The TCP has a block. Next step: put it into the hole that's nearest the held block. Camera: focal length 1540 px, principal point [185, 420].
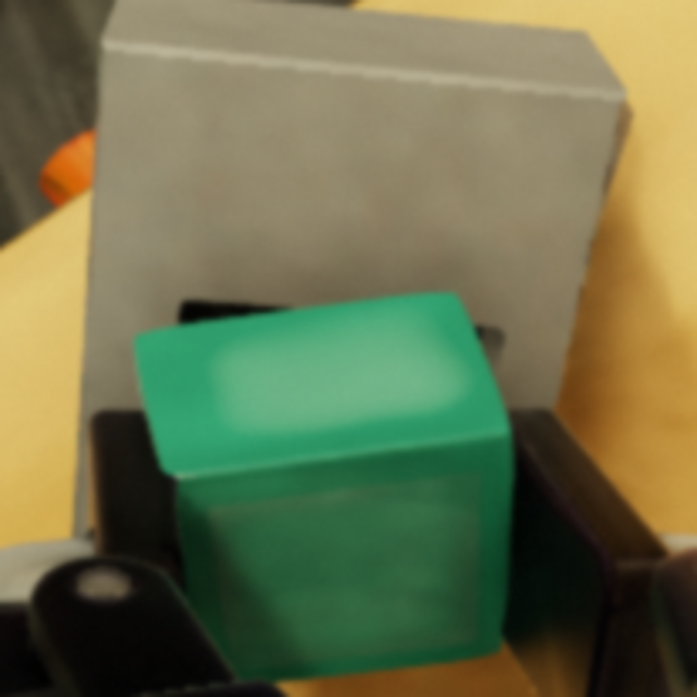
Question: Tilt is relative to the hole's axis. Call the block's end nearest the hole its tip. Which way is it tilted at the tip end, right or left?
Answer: left
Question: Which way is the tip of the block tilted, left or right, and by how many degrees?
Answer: Left, 6 degrees
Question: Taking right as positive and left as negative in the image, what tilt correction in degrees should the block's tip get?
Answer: 6°
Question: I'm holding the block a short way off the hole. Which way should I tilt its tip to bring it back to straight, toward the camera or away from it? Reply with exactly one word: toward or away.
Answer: away
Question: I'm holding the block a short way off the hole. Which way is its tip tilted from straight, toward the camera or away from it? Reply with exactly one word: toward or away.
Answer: toward
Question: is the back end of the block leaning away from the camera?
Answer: yes
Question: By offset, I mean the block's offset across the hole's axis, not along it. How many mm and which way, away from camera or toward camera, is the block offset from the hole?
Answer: 11 mm toward the camera.
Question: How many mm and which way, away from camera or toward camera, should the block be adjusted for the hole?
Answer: 11 mm away from the camera.
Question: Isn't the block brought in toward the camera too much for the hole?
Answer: Yes
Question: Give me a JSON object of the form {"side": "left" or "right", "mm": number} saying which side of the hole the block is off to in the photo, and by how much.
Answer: {"side": "left", "mm": 2}
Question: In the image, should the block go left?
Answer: No
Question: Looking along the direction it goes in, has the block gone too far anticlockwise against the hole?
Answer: Yes
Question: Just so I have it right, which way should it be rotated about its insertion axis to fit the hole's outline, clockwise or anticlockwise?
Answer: Clockwise
